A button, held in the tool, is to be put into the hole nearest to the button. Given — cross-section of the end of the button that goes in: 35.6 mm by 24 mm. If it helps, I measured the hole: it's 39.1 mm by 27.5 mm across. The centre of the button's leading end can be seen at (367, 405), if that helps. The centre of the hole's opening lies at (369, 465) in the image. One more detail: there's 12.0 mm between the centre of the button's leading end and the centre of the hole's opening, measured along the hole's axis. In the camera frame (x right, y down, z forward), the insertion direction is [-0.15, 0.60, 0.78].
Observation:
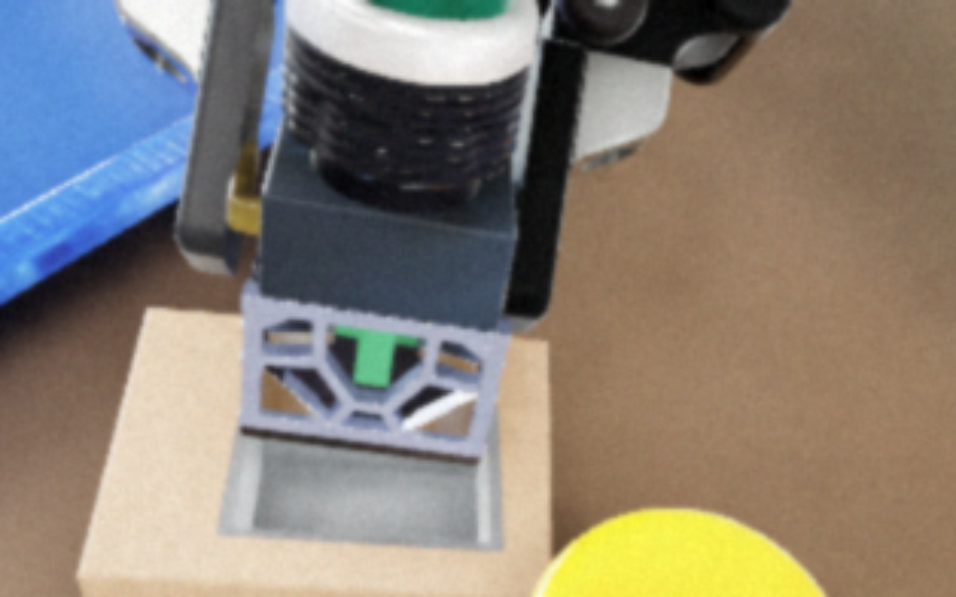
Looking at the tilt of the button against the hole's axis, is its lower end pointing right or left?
Left
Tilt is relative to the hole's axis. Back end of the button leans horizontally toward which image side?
Right
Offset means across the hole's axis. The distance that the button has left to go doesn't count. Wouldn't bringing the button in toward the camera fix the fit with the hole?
Yes
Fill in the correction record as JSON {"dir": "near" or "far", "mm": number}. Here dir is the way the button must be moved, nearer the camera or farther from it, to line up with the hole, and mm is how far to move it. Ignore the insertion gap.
{"dir": "near", "mm": 2.4}
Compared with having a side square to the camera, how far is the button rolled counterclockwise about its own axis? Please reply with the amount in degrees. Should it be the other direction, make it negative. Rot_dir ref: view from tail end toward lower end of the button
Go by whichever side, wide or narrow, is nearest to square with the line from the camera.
+0.5
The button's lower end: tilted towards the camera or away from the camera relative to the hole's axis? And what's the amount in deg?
8.1° towards
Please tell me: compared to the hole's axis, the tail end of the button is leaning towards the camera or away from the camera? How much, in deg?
8.1° away
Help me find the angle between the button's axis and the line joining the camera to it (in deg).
49.1
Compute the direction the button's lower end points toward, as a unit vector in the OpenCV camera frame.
[-0.22, 0.70, 0.67]
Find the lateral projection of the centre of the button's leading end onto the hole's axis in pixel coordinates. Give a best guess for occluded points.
(370, 417)
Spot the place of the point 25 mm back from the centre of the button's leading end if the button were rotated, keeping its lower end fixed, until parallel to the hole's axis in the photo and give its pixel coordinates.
(369, 285)
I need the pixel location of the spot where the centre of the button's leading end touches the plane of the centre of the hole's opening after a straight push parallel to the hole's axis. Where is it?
(366, 453)
